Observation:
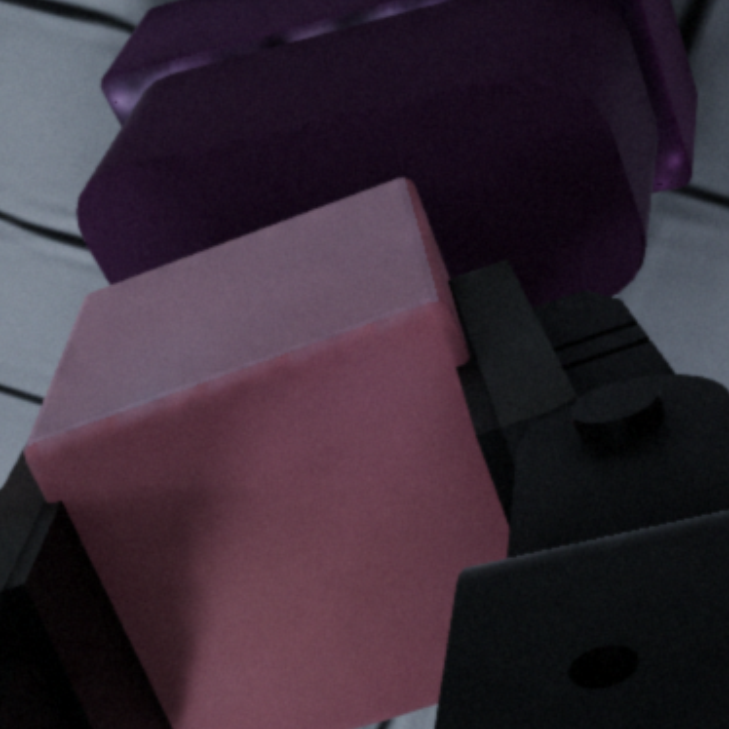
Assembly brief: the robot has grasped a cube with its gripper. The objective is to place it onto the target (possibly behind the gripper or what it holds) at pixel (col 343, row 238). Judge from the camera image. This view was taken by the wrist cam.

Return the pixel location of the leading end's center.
(303, 380)
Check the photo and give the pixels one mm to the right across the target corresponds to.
9.6
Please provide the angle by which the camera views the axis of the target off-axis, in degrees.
40
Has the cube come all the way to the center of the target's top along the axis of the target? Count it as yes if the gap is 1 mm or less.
No
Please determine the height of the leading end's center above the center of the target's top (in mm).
18.6
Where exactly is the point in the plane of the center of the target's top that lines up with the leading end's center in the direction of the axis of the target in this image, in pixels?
(346, 262)
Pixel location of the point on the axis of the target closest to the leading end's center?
(299, 356)
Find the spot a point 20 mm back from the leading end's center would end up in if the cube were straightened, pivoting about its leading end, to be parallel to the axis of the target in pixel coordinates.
(246, 538)
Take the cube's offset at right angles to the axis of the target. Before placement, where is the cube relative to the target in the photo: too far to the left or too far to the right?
It's too far to the right.
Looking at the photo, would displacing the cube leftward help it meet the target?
Yes
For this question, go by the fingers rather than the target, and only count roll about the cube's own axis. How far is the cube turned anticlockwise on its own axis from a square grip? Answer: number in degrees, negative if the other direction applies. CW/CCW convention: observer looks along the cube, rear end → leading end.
1
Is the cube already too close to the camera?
No
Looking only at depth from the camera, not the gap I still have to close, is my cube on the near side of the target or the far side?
It's on the far side.
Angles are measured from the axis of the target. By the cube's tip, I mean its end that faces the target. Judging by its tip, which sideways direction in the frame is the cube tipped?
Left
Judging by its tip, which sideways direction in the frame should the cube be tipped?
Right
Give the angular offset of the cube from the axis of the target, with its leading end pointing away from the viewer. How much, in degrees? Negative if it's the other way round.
23
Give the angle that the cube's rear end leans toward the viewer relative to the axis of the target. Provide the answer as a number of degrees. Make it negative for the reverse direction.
23
